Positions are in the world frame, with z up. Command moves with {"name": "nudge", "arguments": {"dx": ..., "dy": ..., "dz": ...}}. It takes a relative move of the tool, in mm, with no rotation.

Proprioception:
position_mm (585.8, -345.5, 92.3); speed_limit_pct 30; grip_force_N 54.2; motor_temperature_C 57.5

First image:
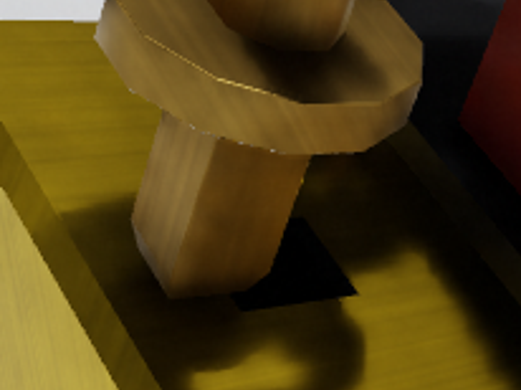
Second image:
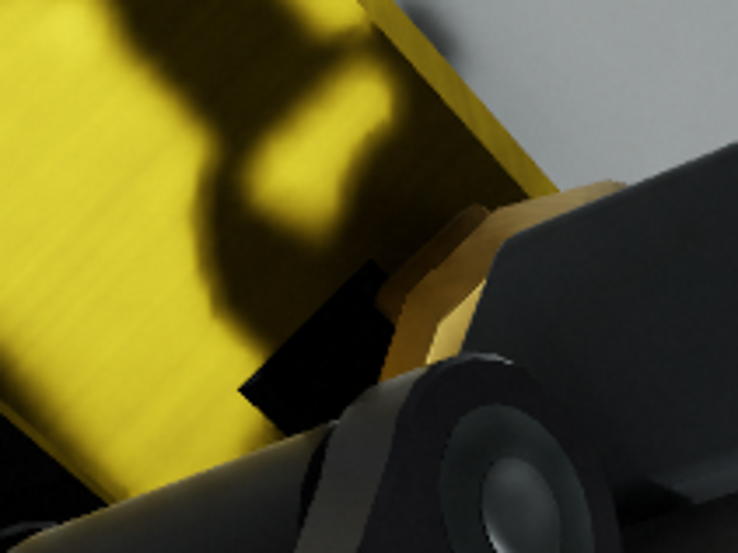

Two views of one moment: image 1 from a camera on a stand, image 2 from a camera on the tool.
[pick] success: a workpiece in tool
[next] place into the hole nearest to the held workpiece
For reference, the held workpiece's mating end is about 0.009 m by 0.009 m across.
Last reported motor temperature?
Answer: 57.5 C
